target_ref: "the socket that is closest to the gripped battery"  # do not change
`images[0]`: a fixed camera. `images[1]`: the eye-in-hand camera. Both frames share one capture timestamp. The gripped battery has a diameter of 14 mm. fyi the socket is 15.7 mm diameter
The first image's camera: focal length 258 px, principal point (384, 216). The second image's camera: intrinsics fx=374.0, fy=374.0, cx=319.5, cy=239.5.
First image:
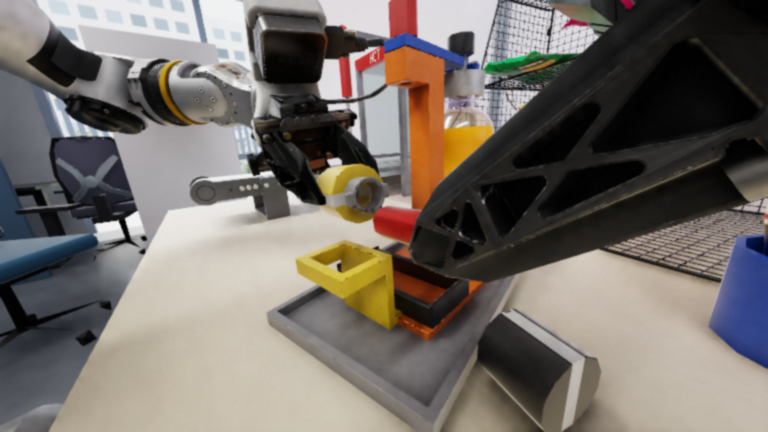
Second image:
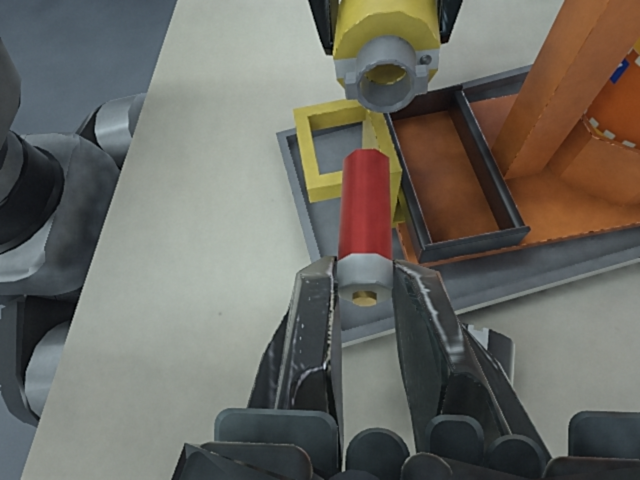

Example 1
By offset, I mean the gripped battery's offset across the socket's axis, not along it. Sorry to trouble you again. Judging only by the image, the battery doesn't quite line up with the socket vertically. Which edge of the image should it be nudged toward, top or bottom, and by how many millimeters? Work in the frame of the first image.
Top, 11.5 mm
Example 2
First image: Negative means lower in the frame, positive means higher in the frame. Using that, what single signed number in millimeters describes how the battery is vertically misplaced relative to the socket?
-11.5 mm
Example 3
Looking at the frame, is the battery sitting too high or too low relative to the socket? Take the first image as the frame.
Too low
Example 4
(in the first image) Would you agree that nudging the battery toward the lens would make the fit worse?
Yes
